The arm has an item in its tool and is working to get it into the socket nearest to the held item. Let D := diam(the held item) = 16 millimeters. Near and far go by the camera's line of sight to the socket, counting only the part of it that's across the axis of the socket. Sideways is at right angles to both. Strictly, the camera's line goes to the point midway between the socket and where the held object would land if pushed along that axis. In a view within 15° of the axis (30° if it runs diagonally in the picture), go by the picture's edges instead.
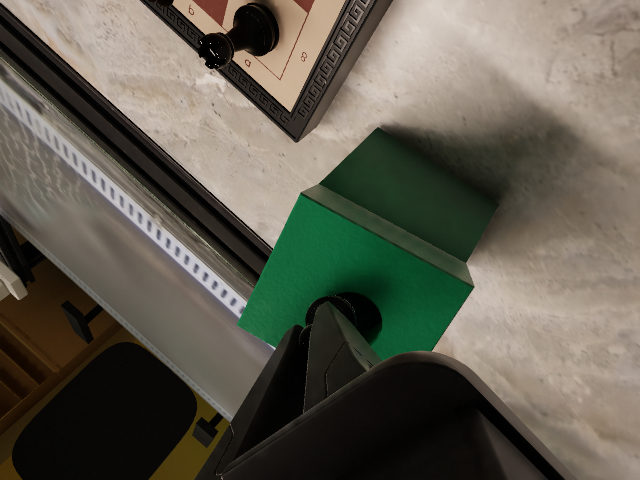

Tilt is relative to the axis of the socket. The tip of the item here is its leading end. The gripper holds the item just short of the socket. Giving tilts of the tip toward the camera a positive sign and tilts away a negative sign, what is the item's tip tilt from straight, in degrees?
-5°
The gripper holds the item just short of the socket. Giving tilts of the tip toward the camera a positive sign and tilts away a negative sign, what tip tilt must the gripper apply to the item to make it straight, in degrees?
+5°
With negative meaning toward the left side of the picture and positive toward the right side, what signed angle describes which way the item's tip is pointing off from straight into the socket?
+6°
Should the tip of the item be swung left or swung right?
It should be swung left.
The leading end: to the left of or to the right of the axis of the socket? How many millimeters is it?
5.3 mm left
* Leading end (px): (333, 318)
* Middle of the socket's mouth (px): (350, 321)
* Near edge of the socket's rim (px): (362, 294)
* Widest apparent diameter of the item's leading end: 49 px
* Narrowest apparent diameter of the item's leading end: 45 px
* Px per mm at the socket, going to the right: 3.2
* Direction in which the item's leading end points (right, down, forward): [0.28, -0.11, 0.95]
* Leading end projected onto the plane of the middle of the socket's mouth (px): (335, 315)
